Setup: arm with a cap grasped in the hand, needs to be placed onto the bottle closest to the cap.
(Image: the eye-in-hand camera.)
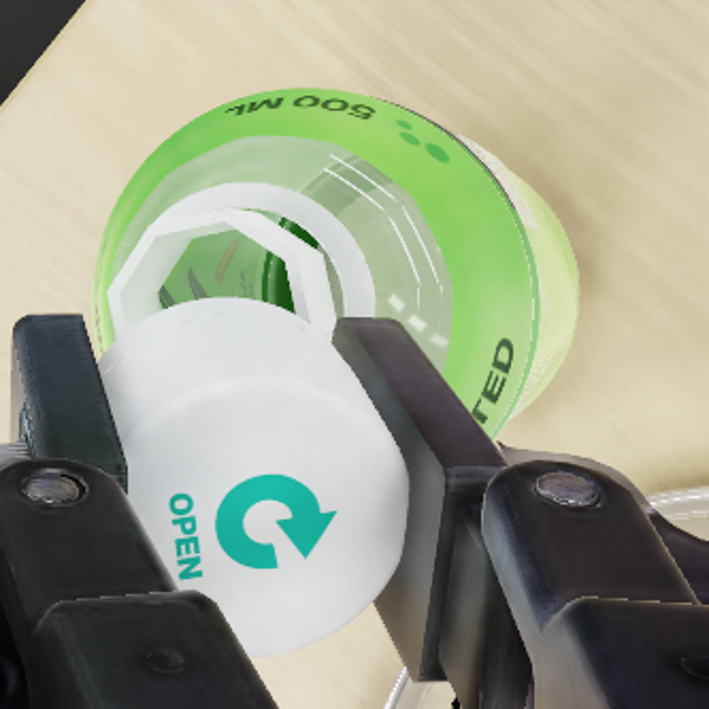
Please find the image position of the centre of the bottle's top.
(207, 313)
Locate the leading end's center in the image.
(214, 428)
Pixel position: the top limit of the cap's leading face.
(223, 295)
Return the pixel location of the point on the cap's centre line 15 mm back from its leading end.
(243, 495)
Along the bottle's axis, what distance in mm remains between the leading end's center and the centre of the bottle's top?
Hard to tell from nearly end-on: roughly 5 to 25 mm. A look from the side would help.
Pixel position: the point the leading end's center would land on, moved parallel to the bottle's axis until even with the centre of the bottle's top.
(254, 414)
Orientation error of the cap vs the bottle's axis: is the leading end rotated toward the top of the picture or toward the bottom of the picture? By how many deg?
Up, 19.2°
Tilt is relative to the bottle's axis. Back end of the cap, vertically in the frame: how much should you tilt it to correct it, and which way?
19.2°, up
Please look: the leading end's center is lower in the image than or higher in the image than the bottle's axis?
Lower
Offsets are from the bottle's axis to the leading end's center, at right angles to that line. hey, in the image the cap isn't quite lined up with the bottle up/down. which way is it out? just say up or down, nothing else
down
